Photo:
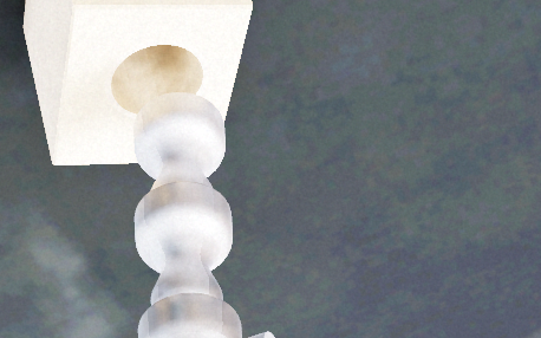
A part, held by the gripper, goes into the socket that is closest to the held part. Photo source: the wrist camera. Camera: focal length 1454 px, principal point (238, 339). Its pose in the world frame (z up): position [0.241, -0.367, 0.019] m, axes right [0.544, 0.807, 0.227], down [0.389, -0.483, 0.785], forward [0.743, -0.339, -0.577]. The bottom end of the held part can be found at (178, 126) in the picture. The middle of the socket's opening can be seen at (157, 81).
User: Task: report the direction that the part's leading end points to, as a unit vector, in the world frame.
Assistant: [0.18, 0.08, -0.98]
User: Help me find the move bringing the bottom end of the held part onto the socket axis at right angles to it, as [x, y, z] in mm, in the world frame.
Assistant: [0.9, -1.5, 0.0]
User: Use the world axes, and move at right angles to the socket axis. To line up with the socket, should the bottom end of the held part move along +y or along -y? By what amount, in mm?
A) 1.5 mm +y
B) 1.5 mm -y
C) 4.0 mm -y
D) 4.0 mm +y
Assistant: B
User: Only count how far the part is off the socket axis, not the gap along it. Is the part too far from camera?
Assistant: No
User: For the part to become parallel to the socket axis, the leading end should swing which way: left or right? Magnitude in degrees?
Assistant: left, 9 degrees
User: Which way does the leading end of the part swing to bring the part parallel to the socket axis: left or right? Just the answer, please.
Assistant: left
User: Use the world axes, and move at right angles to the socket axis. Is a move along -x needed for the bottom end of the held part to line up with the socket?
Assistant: no
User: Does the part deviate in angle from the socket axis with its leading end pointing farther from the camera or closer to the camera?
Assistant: farther
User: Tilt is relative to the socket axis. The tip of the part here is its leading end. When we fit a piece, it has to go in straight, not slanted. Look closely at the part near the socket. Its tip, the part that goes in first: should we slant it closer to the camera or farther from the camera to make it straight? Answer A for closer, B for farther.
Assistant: A
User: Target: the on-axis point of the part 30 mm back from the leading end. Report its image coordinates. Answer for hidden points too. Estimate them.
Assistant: (187, 306)
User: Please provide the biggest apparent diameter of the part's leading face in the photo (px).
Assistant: 91 px
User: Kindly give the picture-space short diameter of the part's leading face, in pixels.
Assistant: 71 px
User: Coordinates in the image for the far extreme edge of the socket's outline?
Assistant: (166, 113)
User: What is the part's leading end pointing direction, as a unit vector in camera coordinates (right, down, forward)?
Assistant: [-0.06, -0.73, 0.68]
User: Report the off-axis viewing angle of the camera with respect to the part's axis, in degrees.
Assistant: 39 degrees
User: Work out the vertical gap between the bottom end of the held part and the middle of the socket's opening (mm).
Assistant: 9.9 mm
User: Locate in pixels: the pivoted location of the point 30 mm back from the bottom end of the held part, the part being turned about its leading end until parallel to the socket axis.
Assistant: (235, 320)
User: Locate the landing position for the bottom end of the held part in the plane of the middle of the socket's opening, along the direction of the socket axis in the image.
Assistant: (162, 70)
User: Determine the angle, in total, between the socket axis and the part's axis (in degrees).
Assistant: 12 degrees
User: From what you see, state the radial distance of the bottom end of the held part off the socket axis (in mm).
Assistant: 1.7 mm
